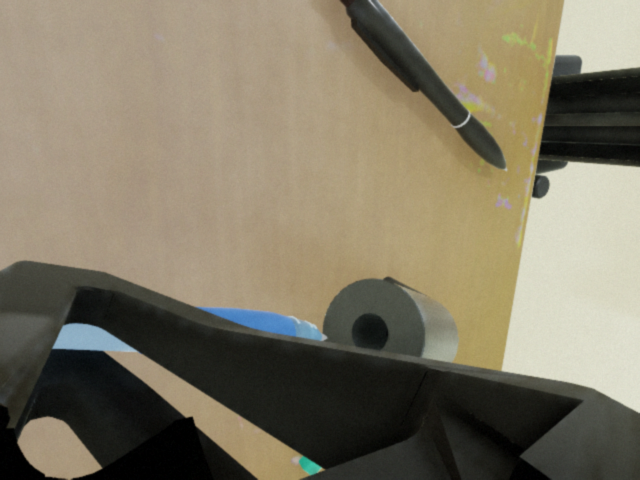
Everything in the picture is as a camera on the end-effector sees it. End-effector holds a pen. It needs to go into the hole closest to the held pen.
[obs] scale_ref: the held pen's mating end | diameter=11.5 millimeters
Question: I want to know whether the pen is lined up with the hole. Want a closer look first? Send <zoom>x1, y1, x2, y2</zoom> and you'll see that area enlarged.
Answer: <zoom>250, 300, 390, 440</zoom>
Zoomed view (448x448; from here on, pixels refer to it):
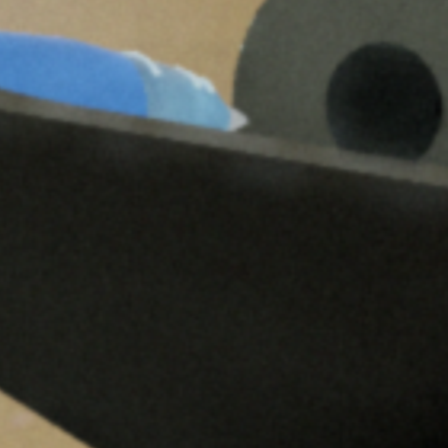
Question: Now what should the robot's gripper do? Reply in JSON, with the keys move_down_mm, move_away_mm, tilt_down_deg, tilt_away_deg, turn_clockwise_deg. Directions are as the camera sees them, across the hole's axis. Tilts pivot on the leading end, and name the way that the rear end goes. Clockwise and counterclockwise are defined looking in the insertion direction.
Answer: {"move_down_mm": -2.0, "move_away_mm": -6.1, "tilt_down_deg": 1, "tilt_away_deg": -9, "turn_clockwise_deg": 0}
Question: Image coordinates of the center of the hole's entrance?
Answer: (382, 105)
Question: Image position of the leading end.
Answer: (244, 120)
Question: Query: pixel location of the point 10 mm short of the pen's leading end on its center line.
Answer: (173, 116)
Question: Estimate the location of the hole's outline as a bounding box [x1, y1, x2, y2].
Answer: [324, 41, 442, 171]
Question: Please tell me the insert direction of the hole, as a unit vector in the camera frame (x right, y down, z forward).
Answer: [0.50, 0.23, 0.83]
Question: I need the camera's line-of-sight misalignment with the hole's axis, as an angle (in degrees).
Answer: 23°
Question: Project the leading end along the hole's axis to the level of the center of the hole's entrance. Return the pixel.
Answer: (329, 122)
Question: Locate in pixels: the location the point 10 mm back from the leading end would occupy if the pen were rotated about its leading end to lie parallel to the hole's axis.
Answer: (188, 118)
